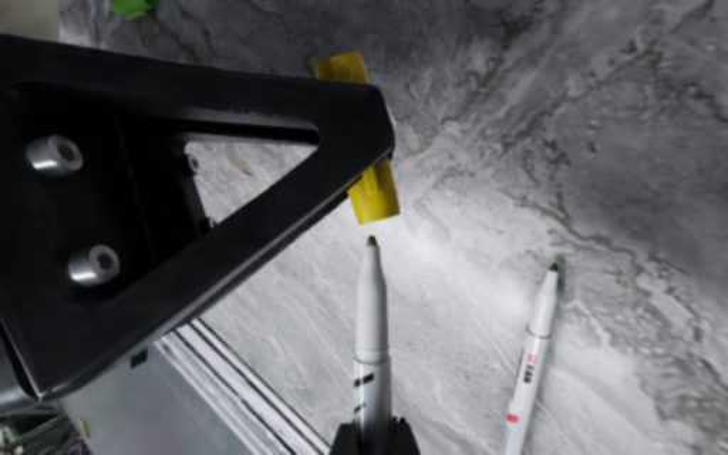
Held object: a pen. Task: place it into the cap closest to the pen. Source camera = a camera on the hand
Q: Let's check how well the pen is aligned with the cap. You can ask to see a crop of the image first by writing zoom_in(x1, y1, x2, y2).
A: zoom_in(280, 170, 460, 350)
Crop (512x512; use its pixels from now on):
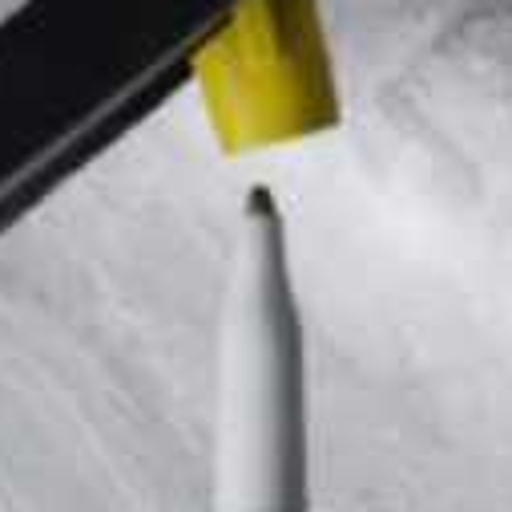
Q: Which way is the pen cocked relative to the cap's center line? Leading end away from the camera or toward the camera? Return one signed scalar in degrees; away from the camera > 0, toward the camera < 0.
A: +5
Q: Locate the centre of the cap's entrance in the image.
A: [282, 140]
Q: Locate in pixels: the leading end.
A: [260, 184]
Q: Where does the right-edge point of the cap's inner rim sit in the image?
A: [335, 125]
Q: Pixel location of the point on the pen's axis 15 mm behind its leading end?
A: [260, 344]
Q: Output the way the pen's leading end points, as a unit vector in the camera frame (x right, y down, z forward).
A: [0.00, -1.00, 0.03]
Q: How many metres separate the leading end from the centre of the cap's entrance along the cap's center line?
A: 0.0037 m
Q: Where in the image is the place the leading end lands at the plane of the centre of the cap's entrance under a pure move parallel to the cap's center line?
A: [250, 146]
